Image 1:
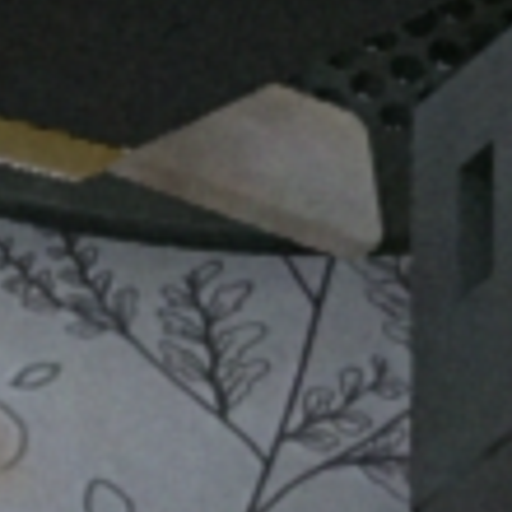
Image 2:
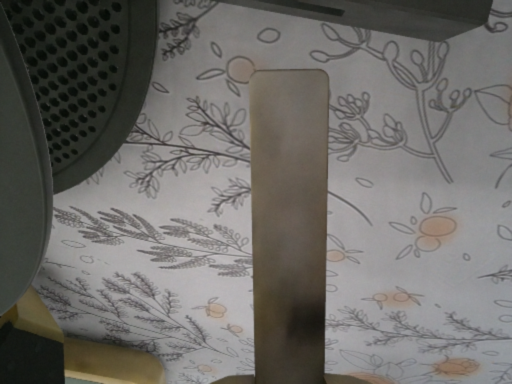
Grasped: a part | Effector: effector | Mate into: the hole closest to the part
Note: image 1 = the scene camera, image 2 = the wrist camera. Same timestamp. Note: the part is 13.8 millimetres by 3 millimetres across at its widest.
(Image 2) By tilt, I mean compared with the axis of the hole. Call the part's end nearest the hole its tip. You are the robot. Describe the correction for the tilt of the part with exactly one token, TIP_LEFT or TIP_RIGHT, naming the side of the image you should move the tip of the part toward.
TIP_RIGHT
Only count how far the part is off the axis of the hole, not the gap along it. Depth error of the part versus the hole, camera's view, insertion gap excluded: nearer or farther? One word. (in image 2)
farther
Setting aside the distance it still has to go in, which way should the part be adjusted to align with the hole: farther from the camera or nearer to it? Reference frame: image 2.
Nearer
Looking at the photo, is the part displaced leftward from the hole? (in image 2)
No
